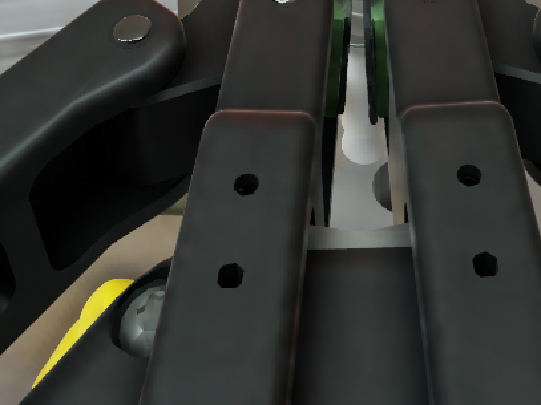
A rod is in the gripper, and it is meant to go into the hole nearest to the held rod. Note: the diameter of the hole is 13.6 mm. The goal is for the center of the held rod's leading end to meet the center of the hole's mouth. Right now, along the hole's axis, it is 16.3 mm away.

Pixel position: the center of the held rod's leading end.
[364, 149]
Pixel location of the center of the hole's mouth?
[402, 185]
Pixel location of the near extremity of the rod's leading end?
[364, 168]
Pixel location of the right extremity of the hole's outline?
[432, 185]
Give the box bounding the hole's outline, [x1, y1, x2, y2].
[372, 158, 432, 213]
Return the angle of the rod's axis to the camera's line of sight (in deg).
35.8°
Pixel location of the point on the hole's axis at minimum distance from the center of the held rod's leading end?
[403, 139]
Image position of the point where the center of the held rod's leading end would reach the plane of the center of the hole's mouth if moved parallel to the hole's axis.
[365, 194]
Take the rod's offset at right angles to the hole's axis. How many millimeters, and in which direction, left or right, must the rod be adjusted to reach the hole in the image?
8.3 mm, right
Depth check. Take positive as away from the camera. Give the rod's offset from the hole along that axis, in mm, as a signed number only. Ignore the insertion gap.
-2.3
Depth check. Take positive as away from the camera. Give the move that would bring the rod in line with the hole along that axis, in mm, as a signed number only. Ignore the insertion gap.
+2.3
